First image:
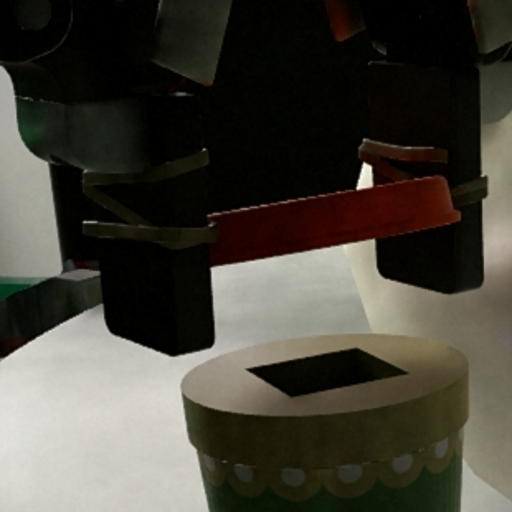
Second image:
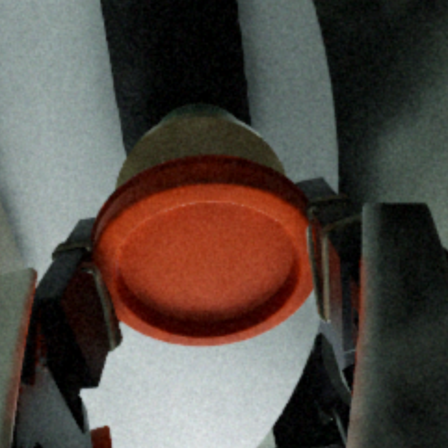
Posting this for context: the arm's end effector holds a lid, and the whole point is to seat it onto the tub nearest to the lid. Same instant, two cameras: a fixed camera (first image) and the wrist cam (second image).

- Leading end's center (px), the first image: (302, 247)
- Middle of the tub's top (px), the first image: (325, 370)
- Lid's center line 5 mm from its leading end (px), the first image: (296, 216)
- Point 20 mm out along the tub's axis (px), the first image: (314, 249)
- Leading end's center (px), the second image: (206, 256)
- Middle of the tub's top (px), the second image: (202, 204)
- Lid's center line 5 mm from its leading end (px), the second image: (207, 271)
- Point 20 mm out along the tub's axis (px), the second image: (205, 240)
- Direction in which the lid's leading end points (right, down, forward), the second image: [-0.03, -0.45, 0.89]
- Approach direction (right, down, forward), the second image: [-0.02, -0.26, 0.97]
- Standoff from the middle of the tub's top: 19.7 mm
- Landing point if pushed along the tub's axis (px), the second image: (203, 219)
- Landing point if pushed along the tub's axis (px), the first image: (313, 364)

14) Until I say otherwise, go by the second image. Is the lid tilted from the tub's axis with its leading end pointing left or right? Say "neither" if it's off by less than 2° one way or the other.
neither

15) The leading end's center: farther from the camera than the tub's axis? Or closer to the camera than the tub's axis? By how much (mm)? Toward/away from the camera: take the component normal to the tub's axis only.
Farther, 4.2 mm

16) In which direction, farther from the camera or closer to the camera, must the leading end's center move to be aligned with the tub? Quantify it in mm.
Closer, 4.2 mm

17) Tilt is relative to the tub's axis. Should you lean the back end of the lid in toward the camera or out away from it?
toward

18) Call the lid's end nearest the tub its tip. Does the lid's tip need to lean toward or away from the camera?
It needs to lean away from the camera.
